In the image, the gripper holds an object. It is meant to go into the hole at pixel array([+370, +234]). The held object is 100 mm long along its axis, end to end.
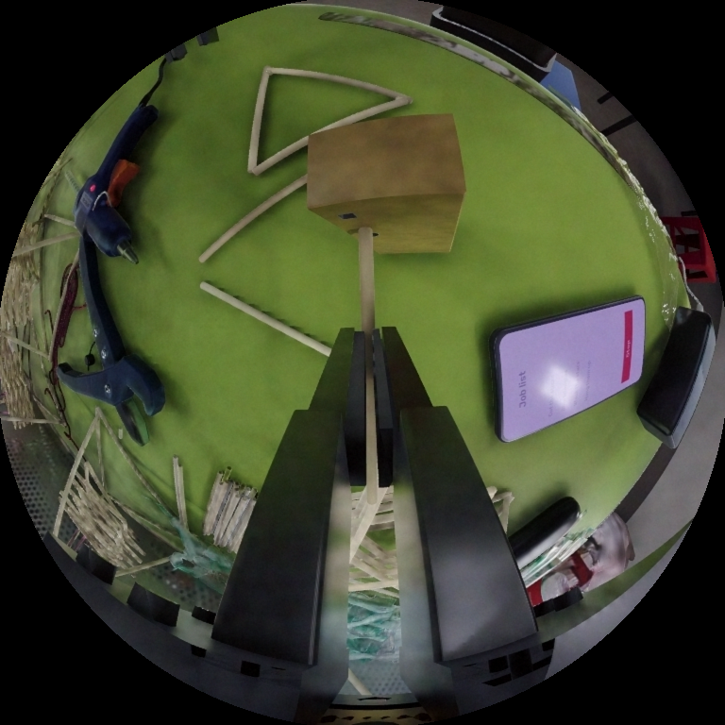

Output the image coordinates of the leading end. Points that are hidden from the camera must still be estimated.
[365, 228]
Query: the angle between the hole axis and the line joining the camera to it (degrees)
76 degrees
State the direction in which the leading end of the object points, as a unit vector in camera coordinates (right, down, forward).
[-0.03, -0.97, -0.23]
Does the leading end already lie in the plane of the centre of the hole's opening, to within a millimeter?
Yes
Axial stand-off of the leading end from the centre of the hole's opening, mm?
0.2 mm
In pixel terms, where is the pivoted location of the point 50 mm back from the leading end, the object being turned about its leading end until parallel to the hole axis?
[370, 387]
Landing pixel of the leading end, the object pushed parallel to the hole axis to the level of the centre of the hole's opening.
[365, 227]
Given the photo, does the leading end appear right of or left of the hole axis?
Left
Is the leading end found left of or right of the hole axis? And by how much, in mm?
Left, 1.6 mm
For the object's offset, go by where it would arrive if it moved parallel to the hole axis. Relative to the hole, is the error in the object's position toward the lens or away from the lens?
Toward the lens
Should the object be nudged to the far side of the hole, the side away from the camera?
Yes
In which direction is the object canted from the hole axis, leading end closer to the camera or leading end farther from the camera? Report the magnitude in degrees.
Farther, 1 degree
